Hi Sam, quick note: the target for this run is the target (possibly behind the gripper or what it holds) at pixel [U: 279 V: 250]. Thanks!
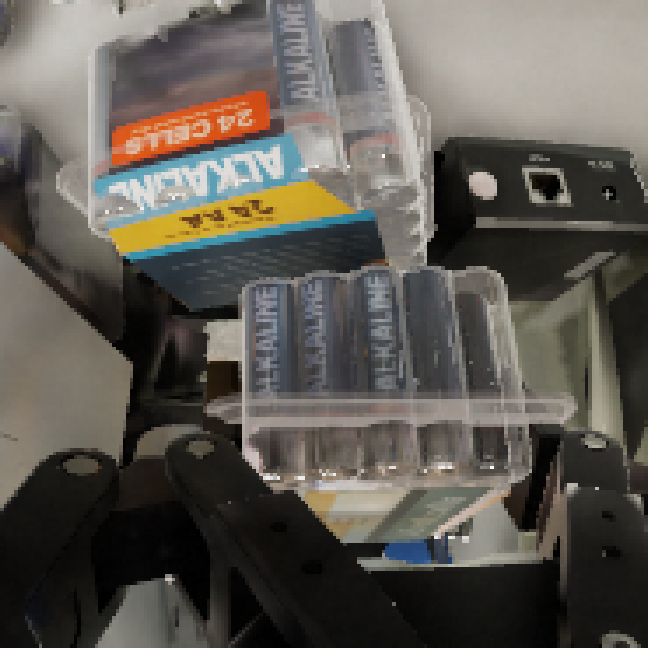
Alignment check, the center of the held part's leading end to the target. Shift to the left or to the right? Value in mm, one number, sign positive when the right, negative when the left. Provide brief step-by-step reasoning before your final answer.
Leading end at (358, 334), target at (279, 250)
Gap along the axis ≈ 23.9 mm
Pushed straight on, it lands at (345, 241)
Its miss has a component of 66.6 px to the right
Scale that way ≈ 4.06 px/mm
Offset = 66.6 / 4.06 = 16.4 mm
Answer: -16.4
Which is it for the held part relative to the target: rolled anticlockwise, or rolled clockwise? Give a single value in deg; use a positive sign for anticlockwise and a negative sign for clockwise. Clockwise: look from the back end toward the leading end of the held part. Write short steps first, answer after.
Across its leading end, its midline runs from (243, 334) to (468, 334)
Matched to the target, that would run from (247, 347) to (473, 321)
So it's rolled about 15° clockwise
Answer: -15
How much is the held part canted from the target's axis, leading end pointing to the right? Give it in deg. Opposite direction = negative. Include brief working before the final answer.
Leading end at (358, 334)
30 mm back along its center line: (367, 456)
If it were straight, that would be at (374, 460)
The difference has a component of 8.1 px to the left
At about 4.42 px/mm, that's 8.1 / 4.42 = 1.8 mm
Its back end leans asin(1.8 / 30) = 3° that way, so its leading end points to the right
Answer: 3
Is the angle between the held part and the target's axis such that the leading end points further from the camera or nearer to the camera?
Further
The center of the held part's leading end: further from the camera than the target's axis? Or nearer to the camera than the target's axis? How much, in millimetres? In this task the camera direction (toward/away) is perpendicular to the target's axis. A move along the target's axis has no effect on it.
Hard to tell from this view: somewhere between 4.0 mm nearer and 7.0 mm further. A closer look or another angle would help.
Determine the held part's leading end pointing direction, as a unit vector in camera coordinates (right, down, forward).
[-0.01, -0.94, 0.33]
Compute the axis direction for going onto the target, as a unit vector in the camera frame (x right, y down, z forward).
[-0.09, -0.98, 0.17]
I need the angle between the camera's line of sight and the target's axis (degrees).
68°
